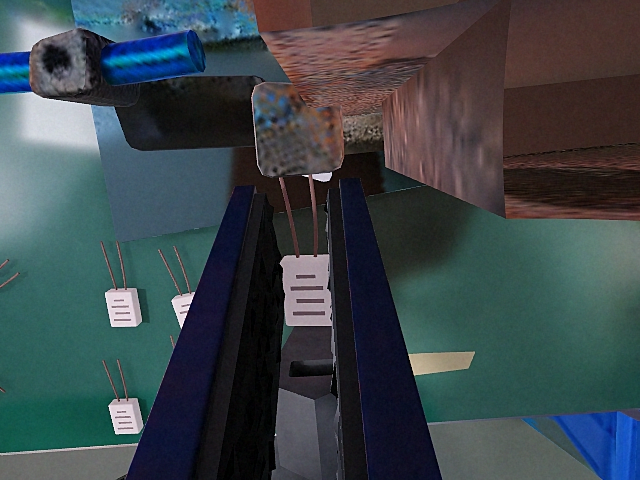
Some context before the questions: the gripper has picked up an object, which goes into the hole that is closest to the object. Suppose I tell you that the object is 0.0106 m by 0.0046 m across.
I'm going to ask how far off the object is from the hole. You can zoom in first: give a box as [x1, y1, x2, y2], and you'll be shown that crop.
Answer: [150, 160, 470, 480]
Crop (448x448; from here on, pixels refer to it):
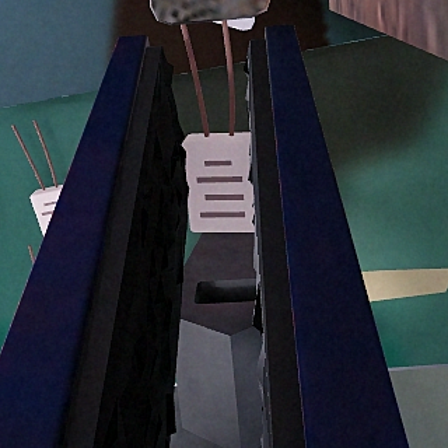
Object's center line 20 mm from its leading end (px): (215, 100)
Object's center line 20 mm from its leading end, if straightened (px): (214, 100)
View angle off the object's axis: 63°
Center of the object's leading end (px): (226, 226)
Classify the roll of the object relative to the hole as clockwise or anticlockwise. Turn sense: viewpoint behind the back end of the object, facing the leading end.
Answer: Clockwise
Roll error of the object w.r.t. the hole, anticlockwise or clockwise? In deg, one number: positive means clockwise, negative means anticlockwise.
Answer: 6
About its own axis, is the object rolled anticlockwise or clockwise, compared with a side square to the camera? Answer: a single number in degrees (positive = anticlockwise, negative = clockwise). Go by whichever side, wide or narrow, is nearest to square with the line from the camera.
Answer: -11
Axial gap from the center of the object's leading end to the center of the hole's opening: 12.5 mm
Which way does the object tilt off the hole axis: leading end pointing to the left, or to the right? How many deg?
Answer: 0°
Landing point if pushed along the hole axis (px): (233, 298)
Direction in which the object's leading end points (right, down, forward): [0.07, 0.96, 0.26]
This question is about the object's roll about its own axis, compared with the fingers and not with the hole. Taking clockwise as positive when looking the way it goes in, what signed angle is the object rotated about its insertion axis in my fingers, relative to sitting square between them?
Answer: 7°
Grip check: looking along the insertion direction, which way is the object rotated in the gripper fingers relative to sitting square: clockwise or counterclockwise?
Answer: Clockwise
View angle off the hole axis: 57°
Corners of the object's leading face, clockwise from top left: (196, 220), (262, 219), (259, 234), (189, 233)
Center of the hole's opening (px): (233, 290)
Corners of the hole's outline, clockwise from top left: (197, 281), (270, 277), (271, 300), (193, 304)
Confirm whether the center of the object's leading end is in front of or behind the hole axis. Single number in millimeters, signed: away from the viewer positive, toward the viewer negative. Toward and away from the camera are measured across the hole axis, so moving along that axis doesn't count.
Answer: -2.1
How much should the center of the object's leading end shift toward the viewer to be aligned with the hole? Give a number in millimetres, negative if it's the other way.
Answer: -2.1
